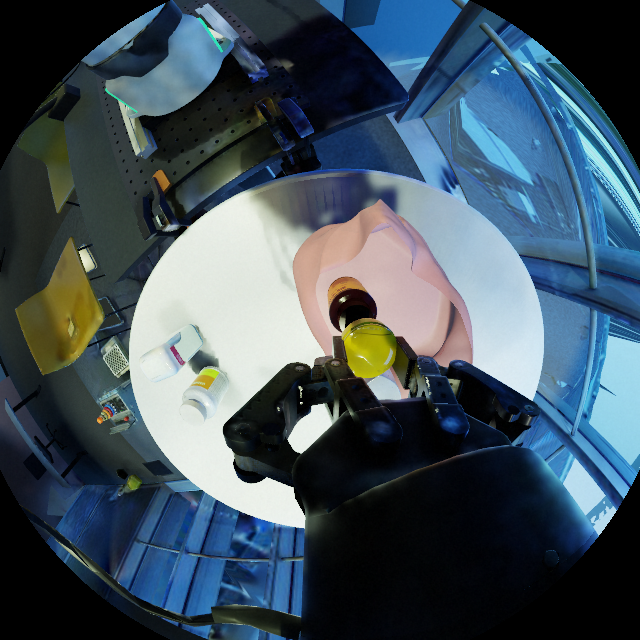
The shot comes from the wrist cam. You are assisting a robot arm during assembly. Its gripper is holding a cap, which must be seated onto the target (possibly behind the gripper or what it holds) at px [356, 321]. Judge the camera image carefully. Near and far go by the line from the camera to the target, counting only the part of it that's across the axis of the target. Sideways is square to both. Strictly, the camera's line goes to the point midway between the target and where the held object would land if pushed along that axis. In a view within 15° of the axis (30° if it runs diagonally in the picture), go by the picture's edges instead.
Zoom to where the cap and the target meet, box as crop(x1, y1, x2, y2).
crop(300, 270, 420, 390)
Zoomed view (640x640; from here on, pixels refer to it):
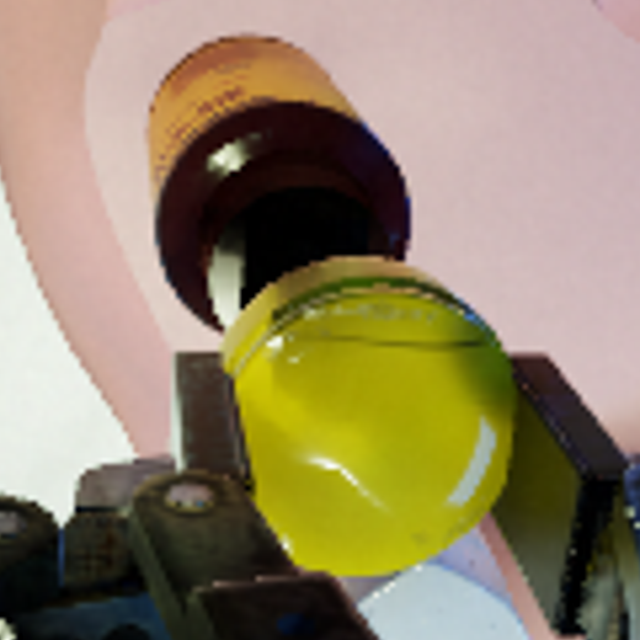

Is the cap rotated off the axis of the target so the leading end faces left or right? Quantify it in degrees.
2.7 degrees left

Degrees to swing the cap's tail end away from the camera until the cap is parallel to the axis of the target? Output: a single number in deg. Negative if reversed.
+3.3

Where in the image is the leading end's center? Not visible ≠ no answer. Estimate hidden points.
(351, 400)

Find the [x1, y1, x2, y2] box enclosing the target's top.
[210, 185, 395, 362]

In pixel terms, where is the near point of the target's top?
(270, 191)

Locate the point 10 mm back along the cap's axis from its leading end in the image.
(366, 428)

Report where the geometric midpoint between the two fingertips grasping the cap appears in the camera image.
(354, 417)

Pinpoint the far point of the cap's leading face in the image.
(397, 521)

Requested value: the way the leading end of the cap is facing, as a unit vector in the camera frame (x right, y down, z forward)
[-0.01, -0.27, 0.96]

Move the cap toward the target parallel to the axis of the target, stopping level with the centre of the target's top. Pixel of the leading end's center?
(305, 278)
